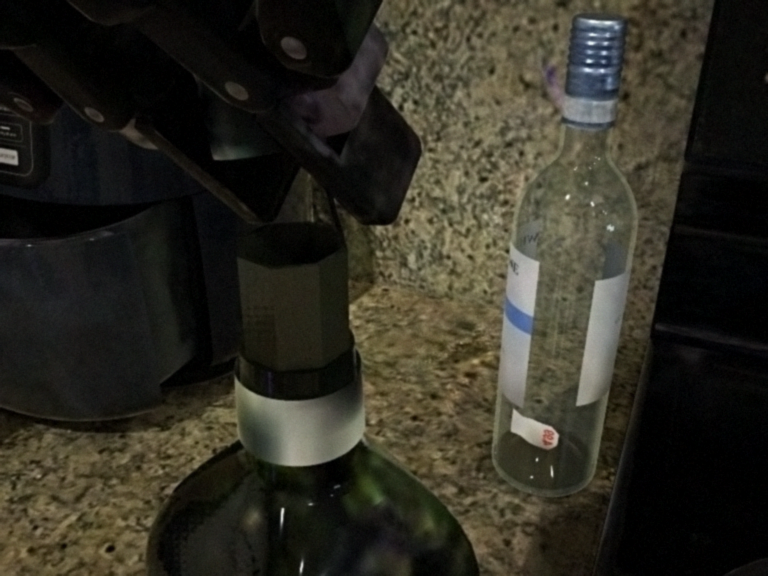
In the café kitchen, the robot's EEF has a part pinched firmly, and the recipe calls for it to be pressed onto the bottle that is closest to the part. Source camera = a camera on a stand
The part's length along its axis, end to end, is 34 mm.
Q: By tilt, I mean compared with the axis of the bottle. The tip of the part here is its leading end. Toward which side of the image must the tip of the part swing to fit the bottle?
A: Left
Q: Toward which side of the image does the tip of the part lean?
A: Right
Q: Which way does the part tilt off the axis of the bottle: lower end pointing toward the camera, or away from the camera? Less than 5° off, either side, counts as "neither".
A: Toward
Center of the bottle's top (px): [291, 243]
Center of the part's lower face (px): [286, 143]
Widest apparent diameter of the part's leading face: 149 px
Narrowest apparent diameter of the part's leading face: 15 px
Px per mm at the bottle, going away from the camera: 1.9
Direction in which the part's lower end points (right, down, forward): [0.18, 0.94, 0.30]
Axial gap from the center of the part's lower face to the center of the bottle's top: 23.0 mm
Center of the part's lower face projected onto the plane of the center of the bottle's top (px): [292, 243]
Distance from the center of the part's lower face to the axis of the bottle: 0.0 mm
